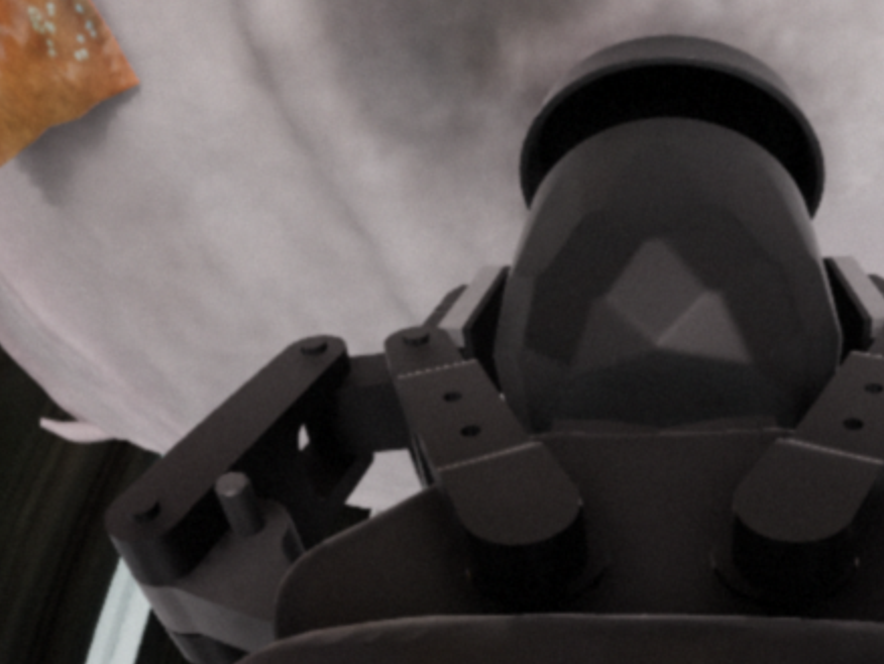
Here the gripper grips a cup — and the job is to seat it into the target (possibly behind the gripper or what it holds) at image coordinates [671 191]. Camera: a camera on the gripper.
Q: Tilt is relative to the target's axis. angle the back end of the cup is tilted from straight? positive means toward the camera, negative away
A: +15.3°

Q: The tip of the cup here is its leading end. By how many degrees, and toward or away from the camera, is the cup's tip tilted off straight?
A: 15.3 degrees, away from the camera.

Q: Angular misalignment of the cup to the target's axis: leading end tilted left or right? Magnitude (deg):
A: left, 1.1 degrees

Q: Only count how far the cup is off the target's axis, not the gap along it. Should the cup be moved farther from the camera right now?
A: No

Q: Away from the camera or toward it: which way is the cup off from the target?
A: away

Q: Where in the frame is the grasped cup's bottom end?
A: [668, 253]

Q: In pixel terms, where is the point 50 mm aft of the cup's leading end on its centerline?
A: [668, 384]

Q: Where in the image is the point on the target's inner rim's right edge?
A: [815, 195]

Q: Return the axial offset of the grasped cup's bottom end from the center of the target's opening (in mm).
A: 14.4 mm

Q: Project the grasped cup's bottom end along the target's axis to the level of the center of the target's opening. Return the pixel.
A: [669, 215]
